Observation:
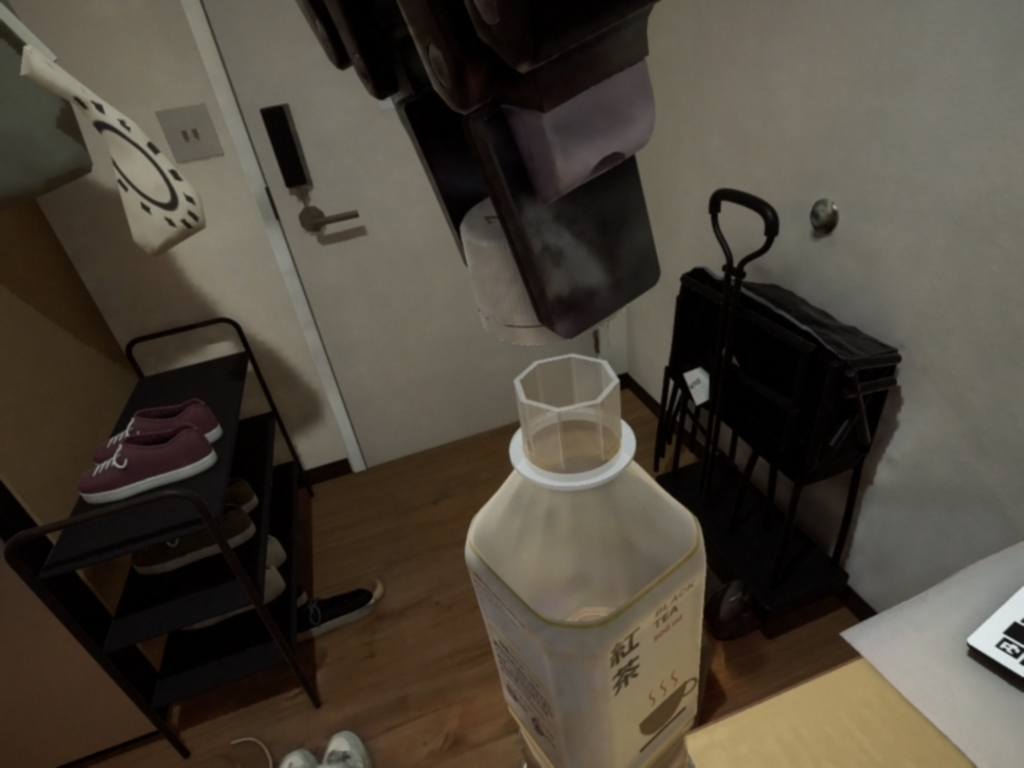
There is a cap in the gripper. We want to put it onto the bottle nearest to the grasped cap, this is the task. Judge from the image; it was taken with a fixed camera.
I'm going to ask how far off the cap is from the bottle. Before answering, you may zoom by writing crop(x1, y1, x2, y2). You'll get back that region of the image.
crop(440, 210, 760, 530)
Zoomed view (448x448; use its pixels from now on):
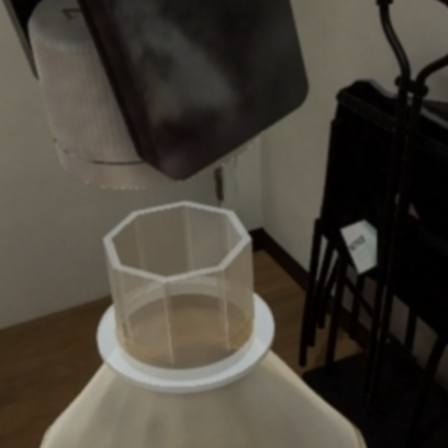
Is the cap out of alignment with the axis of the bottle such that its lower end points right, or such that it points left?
Right
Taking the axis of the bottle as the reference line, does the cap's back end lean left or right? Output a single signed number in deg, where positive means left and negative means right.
5.6
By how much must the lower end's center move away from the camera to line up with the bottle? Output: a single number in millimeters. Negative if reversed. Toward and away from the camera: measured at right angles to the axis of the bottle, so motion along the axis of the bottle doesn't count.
9.6
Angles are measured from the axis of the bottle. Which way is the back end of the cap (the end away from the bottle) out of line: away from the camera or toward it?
Toward it
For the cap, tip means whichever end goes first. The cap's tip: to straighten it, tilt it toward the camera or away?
Toward, by 4.0°.
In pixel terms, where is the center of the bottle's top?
x=174, y=238
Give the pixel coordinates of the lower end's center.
x=161, y=129
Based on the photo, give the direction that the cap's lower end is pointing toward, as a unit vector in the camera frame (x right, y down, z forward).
[0.23, 0.78, 0.57]
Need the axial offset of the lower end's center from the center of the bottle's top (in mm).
25.1 mm
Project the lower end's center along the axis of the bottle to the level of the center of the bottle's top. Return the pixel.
x=176, y=269
